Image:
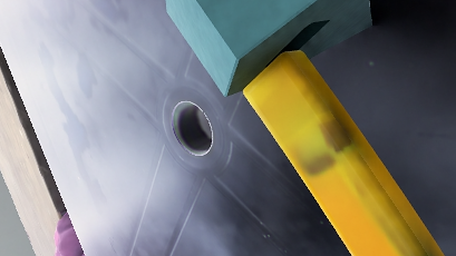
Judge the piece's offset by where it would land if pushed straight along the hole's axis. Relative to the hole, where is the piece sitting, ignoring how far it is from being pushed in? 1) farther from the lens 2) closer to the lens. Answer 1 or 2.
2
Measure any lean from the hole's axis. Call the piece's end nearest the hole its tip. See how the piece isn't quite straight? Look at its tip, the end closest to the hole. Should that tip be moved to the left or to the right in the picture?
Left
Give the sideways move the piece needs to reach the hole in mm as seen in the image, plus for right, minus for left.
+11.1 mm
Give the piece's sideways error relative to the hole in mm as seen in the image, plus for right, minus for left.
-11.1 mm
